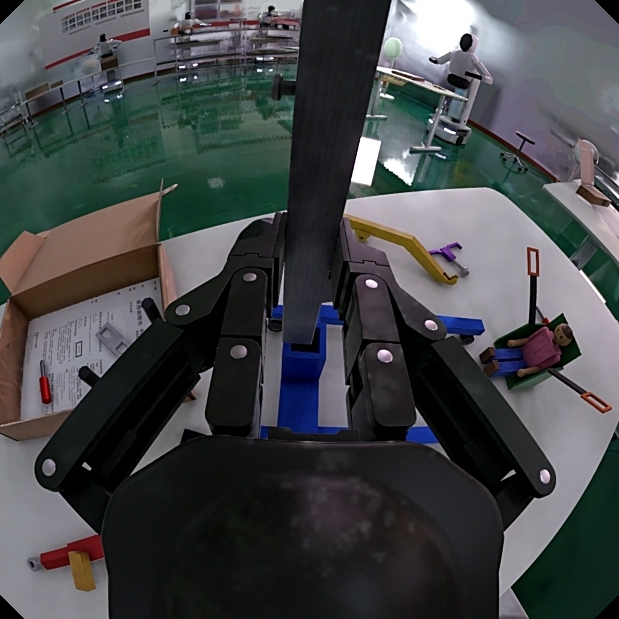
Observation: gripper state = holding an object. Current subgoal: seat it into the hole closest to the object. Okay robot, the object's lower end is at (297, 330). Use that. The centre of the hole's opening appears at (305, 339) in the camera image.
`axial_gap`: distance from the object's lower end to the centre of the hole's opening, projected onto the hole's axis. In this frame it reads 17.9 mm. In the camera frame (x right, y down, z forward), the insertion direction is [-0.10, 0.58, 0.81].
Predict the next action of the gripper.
Swing the object's top 4° to the far side, pivoting on its leading end. Move the object 6.4 mm right and 4.9 mm to the far side. Then guide it straight in.
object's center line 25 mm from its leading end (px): (299, 312)
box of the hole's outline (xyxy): [289, 325, 319, 352]
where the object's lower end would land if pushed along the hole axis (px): (295, 343)
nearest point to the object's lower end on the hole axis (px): (307, 326)
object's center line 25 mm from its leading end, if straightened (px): (300, 309)
